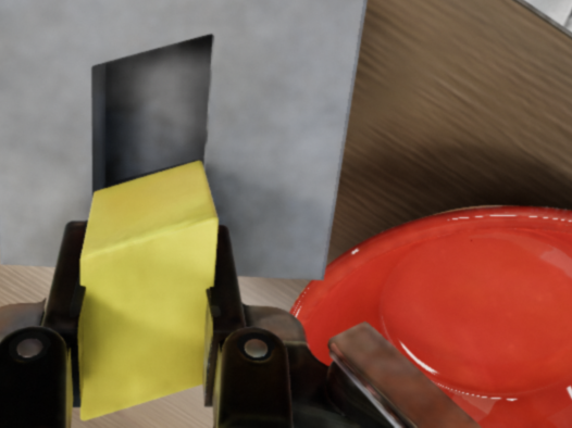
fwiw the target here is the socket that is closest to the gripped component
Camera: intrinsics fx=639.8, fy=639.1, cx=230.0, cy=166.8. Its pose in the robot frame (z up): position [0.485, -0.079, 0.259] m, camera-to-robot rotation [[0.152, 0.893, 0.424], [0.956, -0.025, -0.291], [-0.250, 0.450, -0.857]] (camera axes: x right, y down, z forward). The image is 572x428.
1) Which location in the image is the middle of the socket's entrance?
(150, 130)

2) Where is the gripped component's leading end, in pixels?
(146, 246)

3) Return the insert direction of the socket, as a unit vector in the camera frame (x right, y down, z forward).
[-0.03, -0.38, 0.92]

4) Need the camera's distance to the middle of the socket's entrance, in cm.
16.0 cm

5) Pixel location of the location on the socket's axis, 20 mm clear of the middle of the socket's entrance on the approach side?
(142, 161)

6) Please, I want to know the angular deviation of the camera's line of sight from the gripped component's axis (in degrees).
25°

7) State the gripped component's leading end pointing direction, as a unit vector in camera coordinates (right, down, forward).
[-0.11, -0.32, 0.94]

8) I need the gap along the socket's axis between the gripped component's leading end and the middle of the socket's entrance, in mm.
3.2 mm

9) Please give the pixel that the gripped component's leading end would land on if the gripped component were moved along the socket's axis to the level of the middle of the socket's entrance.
(147, 240)

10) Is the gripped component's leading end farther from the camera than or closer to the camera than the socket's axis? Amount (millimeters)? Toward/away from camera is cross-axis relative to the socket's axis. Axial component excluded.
farther, 30.4 mm

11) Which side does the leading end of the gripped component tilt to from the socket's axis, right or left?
left

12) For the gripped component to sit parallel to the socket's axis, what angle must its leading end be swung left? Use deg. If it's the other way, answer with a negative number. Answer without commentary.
-4

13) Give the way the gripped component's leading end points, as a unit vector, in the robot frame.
[0.10, -0.37, -0.92]

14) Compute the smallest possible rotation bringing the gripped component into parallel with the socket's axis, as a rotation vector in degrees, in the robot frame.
[5, 3, -1]

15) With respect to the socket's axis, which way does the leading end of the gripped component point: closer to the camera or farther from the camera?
farther

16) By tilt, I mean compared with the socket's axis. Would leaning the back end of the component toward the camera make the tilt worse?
Yes

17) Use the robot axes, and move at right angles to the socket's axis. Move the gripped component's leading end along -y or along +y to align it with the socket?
+y

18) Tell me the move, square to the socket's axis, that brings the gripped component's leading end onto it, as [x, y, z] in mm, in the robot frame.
[-29.9, 6.3, -3.4]
